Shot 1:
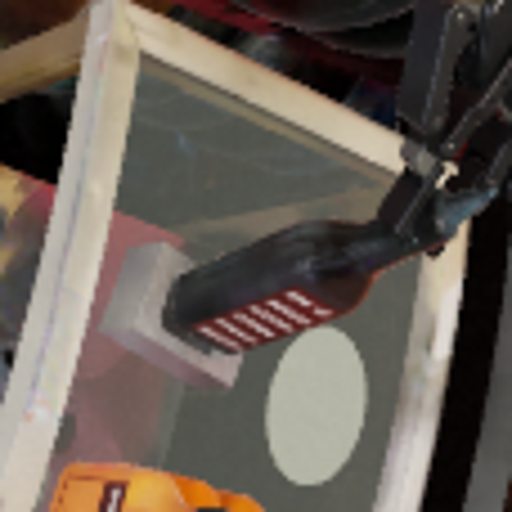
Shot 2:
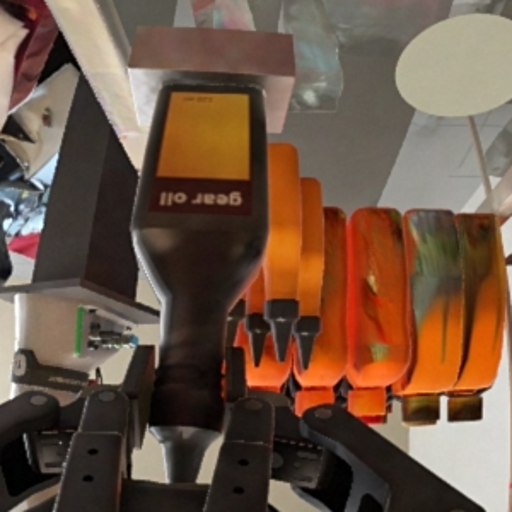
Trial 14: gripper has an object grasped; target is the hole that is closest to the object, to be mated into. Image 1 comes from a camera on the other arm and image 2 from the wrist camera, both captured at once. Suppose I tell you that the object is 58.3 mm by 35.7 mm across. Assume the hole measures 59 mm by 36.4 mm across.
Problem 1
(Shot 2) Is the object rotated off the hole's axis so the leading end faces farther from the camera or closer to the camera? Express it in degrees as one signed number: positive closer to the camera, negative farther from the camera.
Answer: -12.7

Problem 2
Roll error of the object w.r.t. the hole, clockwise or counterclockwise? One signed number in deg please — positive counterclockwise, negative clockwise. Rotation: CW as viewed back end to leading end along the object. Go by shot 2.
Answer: 1.7
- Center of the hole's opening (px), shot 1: (200,315)
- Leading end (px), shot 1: (204,315)
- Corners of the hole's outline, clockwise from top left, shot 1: (177,264), (242,306), (222,365), (156,325)
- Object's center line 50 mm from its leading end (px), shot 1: (269,290)
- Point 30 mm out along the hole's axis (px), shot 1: (235,312)
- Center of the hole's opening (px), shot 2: (211,101)
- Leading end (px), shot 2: (211,106)
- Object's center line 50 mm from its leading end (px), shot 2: (205,172)
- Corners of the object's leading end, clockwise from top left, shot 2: (159,81), (263,85), (259,130), (163,127)
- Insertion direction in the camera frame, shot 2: [0.06, -0.93, 0.37]
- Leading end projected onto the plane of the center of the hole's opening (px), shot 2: (211,101)
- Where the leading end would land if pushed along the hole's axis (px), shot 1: (200,315)

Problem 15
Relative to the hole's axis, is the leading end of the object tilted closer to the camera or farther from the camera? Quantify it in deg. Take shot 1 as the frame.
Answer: Closer, 5.5°

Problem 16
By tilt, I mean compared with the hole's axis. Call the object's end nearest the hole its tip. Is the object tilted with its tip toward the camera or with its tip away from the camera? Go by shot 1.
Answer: It's tilted 5.5° with its tip toward the camera.
